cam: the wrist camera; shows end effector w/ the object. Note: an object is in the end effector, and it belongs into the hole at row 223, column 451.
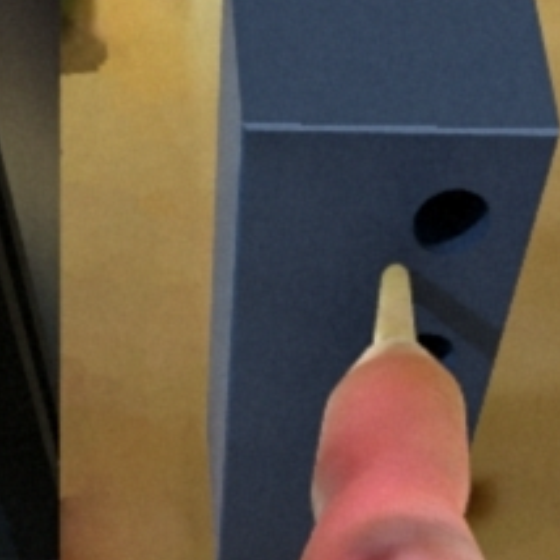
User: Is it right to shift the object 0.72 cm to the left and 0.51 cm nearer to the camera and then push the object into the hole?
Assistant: No. That move goes the wrong way. Tilt the object's back end 3° to the right and 15° further from the camera, pivoting on its leading end. Move the object 0.72 cm to the right and 0.51 cm nearer to the camera. Then slide it straight in.
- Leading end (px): [395, 278]
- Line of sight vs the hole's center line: 46°
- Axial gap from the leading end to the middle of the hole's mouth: 0.16 cm
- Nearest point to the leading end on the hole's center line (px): [453, 234]
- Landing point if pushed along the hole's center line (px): [393, 267]
